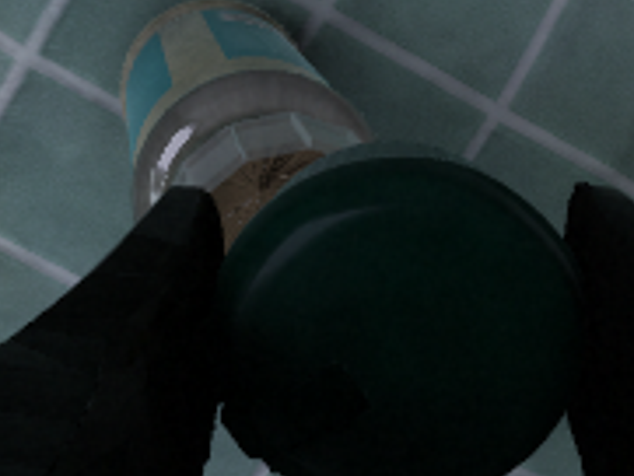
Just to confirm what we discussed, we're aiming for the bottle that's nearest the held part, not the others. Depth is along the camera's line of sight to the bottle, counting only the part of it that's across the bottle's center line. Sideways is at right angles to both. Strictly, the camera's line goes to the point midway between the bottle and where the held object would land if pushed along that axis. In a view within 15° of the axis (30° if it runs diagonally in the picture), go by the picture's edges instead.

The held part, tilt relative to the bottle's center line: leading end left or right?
Right

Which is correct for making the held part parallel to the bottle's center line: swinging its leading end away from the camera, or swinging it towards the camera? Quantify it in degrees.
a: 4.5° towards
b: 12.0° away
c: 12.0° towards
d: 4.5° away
c

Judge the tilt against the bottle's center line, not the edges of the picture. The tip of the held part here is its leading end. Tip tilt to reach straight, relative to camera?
12.0° toward the camera.

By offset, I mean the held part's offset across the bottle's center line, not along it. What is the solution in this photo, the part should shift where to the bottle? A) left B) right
A

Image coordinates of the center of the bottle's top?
(297, 262)

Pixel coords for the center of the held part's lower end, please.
(391, 280)

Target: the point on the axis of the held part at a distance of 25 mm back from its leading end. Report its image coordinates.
(392, 364)

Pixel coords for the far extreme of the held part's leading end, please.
(453, 396)

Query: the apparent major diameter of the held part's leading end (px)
291 px

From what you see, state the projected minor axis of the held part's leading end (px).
269 px

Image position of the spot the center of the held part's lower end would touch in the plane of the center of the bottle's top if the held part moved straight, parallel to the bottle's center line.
(374, 254)
